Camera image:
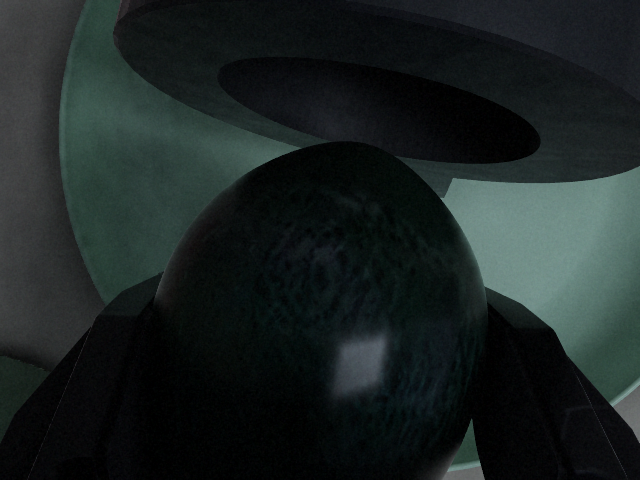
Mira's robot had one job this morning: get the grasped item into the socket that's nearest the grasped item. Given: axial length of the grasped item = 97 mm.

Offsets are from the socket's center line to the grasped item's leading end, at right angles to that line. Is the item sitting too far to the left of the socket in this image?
Yes
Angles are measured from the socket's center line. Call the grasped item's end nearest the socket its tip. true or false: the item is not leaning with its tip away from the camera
true
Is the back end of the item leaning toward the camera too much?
No
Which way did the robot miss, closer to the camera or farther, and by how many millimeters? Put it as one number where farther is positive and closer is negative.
-9.2 mm
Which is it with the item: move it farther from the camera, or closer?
Move it farther from the camera, 9.2 mm.
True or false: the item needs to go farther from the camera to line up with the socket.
True
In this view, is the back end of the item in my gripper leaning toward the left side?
Yes
